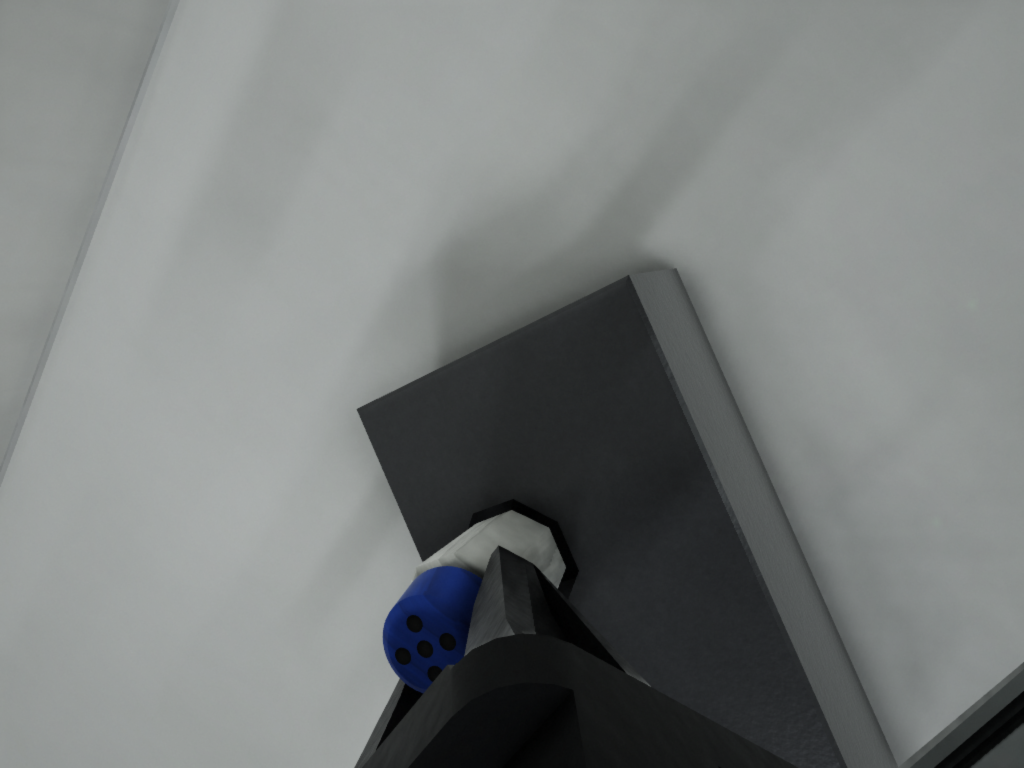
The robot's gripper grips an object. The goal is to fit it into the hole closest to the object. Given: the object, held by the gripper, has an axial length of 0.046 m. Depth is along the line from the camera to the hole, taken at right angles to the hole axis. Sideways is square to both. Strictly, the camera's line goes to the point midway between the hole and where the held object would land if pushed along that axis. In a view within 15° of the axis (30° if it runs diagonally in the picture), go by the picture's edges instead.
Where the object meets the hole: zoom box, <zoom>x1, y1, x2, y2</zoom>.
<zoom>240, 360, 630, 750</zoom>
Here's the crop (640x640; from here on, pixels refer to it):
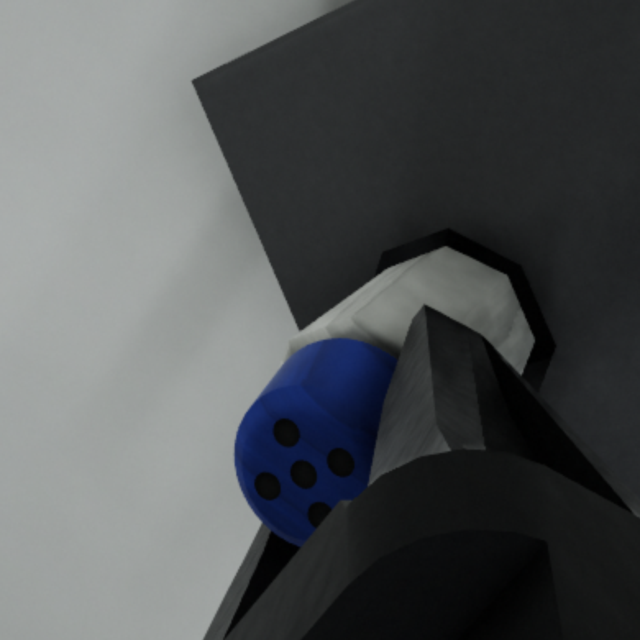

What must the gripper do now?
Tilt the object's back end 8° further from the camera, pivoting on its leading end. Move the object 0.003 m further from the camera. Then guide it straight in.
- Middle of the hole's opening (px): (454, 332)
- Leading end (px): (452, 329)
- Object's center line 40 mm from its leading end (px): (328, 450)
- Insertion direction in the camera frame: [0.44, -0.17, 0.88]
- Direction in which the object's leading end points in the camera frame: [0.33, -0.10, 0.94]
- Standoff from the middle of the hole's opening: 0.004 m
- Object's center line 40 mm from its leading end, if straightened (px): (290, 468)
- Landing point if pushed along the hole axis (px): (465, 318)
